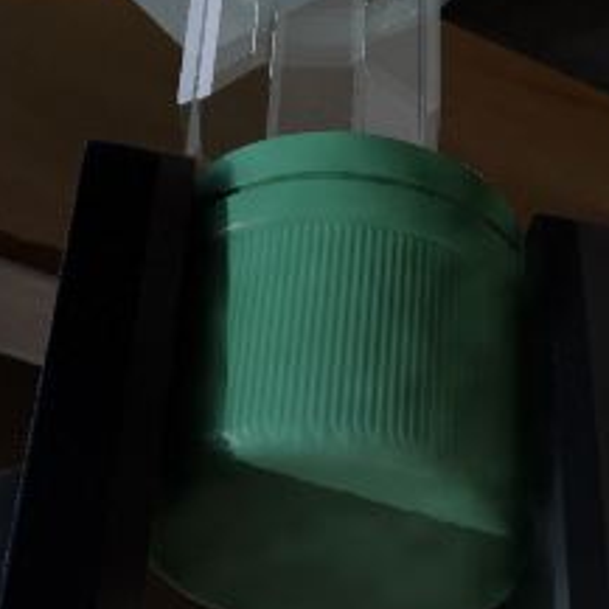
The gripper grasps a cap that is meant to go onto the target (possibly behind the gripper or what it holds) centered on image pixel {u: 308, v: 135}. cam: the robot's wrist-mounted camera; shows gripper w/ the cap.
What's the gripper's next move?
Tilt the cap's tail end 3 degrees away from the viewer, pivoting on its leading end. Move the cap 3 mm to the left. Then guide it straight on.
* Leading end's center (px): (345, 241)
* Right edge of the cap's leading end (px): (522, 255)
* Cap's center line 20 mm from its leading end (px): (330, 513)
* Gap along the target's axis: 9 mm
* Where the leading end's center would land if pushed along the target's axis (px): (349, 140)
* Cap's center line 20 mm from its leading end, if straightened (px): (334, 522)
